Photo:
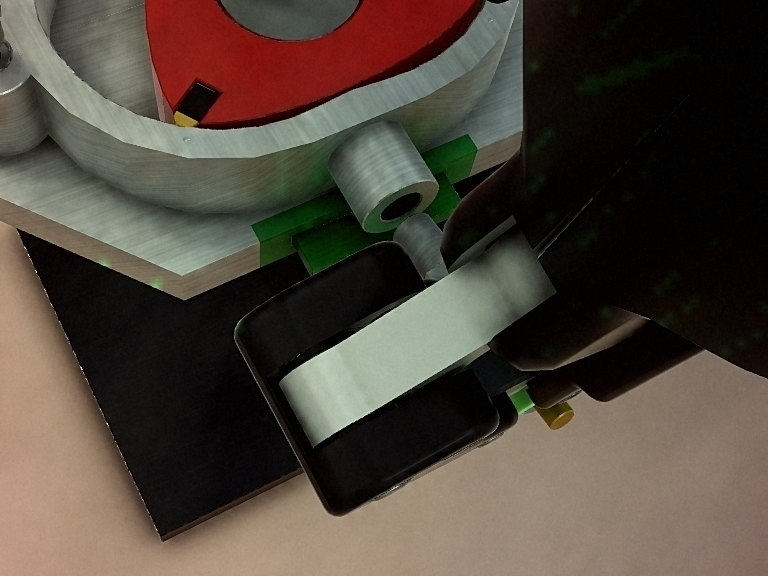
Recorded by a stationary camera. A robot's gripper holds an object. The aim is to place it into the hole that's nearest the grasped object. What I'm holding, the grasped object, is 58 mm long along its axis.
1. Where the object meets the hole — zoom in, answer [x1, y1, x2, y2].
[360, 160, 500, 300]
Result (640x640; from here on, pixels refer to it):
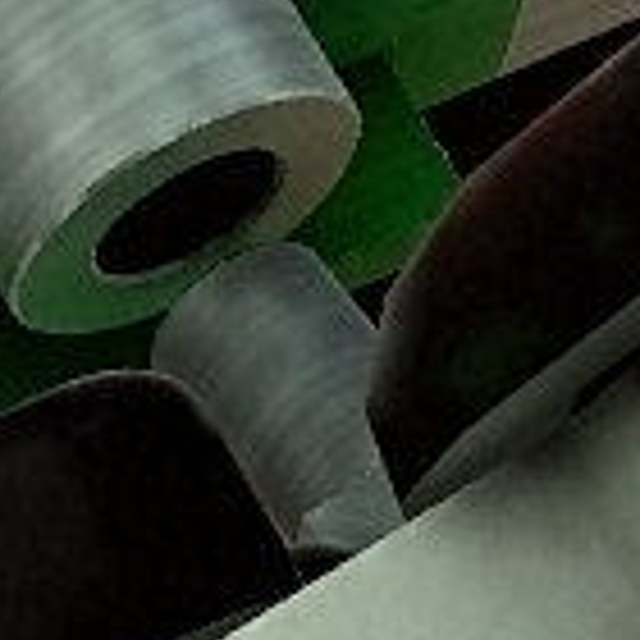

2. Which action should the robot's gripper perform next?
Tilt the object's rear end 7 degrees left and 11 degrees away from the camera, pivoting on its leading end. Shift the object 0.5 mm right. Then guide it straight in.
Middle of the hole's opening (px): (187, 216)
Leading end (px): (232, 311)
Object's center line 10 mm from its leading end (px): (341, 449)
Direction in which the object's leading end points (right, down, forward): [-0.52, -0.70, 0.49]
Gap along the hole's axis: 5.6 mm
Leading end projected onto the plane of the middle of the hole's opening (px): (179, 221)
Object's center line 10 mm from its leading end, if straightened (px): (330, 476)
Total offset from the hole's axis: 0.5 mm
